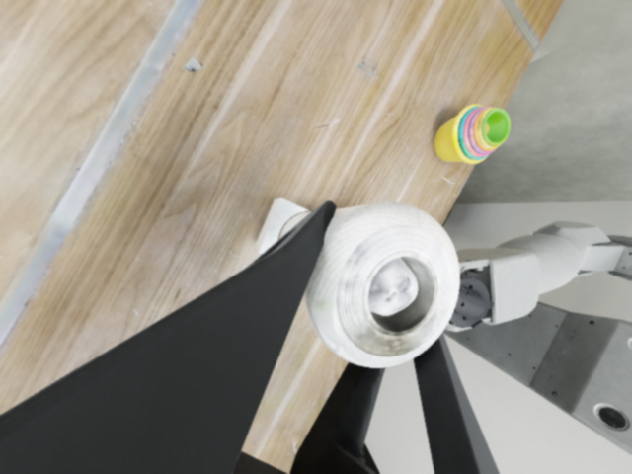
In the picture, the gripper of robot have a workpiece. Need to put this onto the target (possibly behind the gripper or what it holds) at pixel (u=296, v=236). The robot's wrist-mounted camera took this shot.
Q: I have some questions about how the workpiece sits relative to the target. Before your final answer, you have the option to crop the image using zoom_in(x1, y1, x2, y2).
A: zoom_in(170, 90, 470, 390)
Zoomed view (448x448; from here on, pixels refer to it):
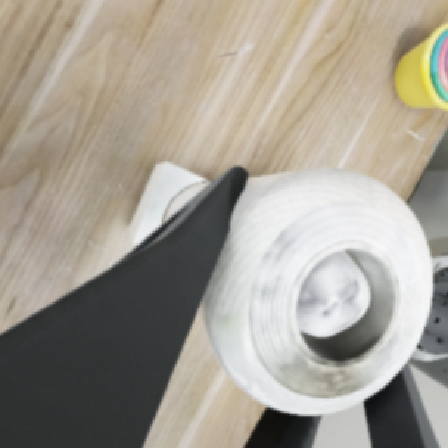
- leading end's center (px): [210, 230]
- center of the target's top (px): [189, 218]
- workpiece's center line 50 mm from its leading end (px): [244, 248]
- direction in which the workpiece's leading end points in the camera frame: [-0.26, -0.10, 0.96]
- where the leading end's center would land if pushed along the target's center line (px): [177, 210]

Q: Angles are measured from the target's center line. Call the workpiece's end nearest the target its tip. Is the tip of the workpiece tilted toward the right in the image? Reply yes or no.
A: yes

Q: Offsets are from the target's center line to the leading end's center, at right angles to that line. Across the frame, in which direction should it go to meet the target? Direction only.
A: right

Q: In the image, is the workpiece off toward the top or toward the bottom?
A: Top

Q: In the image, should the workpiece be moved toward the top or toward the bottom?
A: Bottom

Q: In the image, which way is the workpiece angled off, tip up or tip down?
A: Tip down
